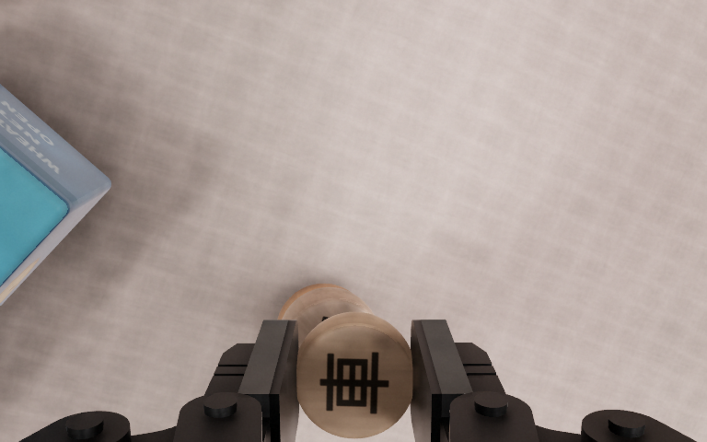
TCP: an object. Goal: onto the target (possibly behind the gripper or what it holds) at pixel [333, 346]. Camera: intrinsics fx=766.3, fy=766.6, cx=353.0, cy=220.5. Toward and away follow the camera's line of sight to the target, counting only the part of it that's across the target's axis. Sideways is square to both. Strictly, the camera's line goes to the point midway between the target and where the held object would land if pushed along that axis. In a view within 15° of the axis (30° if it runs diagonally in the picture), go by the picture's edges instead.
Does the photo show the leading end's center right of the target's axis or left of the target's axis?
Right
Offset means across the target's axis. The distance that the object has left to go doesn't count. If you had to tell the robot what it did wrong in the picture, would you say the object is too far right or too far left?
I'd say it's too far right.
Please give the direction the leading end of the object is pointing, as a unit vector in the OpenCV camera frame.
[0.00, -0.14, 0.99]
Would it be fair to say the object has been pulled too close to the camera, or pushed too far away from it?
pulled
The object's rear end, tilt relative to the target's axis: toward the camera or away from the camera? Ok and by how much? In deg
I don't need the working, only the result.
Toward, 10°
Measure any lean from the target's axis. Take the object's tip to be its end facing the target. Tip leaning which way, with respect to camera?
Away from the camera.
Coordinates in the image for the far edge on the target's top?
[354, 386]
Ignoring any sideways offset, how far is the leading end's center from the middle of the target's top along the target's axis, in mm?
22.3 mm
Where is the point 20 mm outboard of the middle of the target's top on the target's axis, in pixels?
[350, 380]
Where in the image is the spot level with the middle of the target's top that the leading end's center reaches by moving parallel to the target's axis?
[334, 329]
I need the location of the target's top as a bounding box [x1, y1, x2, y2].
[283, 298, 382, 392]
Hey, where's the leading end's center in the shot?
[354, 365]
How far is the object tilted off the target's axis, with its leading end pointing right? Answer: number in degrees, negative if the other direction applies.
9
